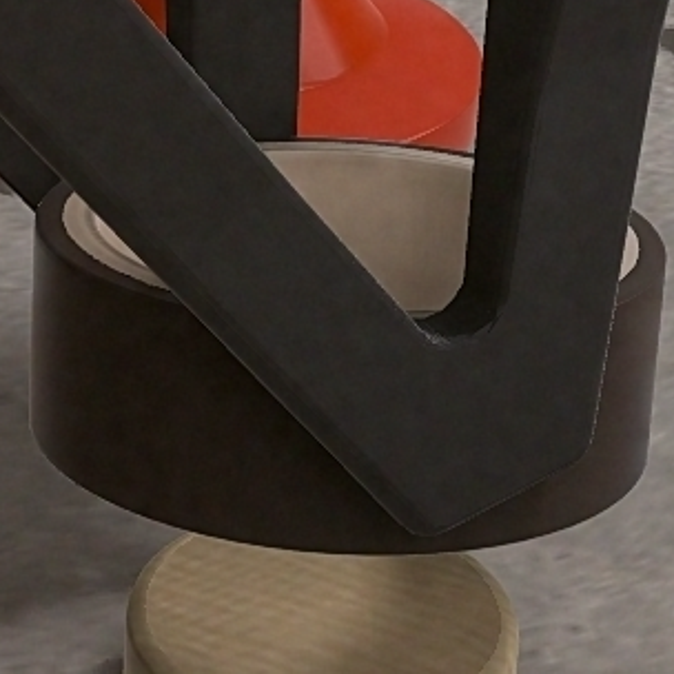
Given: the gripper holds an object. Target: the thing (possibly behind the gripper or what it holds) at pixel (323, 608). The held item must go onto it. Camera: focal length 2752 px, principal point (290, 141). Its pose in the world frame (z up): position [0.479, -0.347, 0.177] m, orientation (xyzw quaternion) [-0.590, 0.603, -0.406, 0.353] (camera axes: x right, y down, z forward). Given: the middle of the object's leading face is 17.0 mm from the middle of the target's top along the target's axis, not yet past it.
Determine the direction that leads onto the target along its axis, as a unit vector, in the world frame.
[0.00, 0.00, -1.00]
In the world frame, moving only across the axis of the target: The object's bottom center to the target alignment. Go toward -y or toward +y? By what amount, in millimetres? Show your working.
Move to the right ≈ -0.1 mm, along [-0.11, -0.99, 0.00]
Move away from the viewer ≈ -0.3 mm, along [0.99, -0.11, 0.00]
y: -0.1 × -0.99 + -0.3 × -0.11 = 0.1 mm
=> +y, 0.1 mm
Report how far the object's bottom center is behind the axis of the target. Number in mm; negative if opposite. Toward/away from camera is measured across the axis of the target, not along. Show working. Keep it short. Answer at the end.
Bottom at (337, 427), target at (323, 608)
Gap along the axis ≈ 17.0 mm
Pushed straight on, it lands at (325, 606)
Its miss has a component of 2.2 px away from the viewer
Scale that way ≈ 7.03 px/mm
Offset = 2.2 / 7.03 = 0.3 mm
=> 0.3
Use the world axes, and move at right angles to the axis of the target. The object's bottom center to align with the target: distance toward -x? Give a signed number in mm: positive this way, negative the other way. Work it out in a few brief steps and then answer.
Move to the right ≈ -0.1 mm, along [-0.11, -0.99, 0.00]
Move away from the viewer ≈ -0.3 mm, along [0.99, -0.11, 0.00]
x: -0.1 × -0.11 + -0.3 × 0.99 = -0.3 mm
=> 0.3
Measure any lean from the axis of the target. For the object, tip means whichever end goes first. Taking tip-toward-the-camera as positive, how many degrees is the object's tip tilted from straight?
9 degrees
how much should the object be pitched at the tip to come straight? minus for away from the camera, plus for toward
-9°
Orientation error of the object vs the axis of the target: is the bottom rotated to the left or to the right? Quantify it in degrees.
0°
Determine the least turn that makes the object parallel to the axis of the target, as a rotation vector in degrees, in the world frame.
[0, -9, 0]
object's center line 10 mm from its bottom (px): (345, 308)
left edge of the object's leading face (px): (31, 407)
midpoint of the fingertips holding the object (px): (343, 381)
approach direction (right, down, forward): [-0.05, 0.91, 0.42]
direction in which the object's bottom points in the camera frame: [-0.05, 0.96, 0.28]
